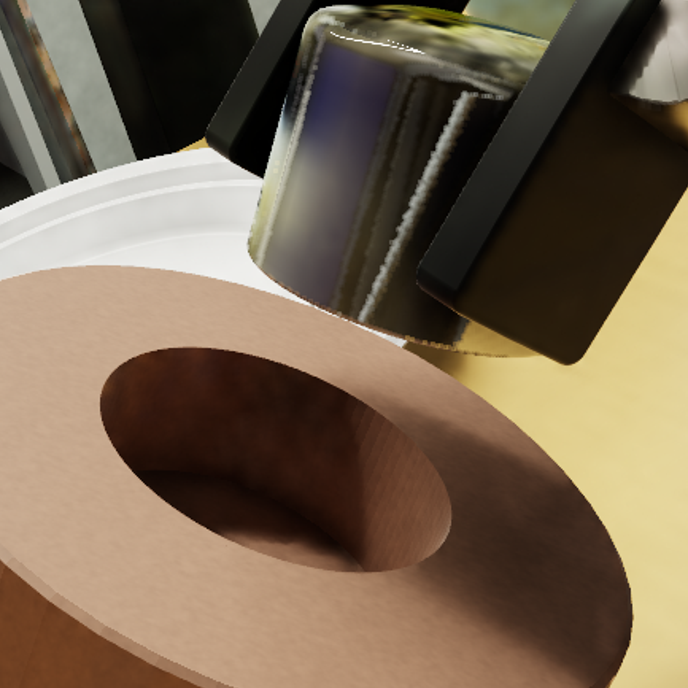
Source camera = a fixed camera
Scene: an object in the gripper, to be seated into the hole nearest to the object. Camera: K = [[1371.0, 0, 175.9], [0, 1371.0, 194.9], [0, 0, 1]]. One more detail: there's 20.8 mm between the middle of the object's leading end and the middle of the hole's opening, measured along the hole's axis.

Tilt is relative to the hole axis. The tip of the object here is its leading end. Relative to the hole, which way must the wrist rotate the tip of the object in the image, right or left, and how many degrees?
Left, 6 degrees
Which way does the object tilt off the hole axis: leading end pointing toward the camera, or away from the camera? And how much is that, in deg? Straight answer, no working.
5° toward
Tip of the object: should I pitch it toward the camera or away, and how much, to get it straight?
Away, 5°
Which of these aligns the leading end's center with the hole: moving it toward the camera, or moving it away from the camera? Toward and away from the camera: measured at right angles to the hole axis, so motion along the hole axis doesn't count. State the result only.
toward
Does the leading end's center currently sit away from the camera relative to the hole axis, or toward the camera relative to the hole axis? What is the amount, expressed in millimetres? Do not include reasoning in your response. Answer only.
10.1 mm away
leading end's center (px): (403, 289)
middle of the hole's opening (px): (276, 447)
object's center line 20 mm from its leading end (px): (450, 129)
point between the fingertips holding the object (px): (370, 259)
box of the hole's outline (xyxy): [100, 347, 450, 571]
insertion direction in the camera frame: [-0.30, 0.88, 0.36]
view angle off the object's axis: 74°
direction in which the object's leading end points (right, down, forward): [-0.23, 0.94, 0.25]
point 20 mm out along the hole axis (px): (334, 303)
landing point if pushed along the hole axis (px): (343, 433)
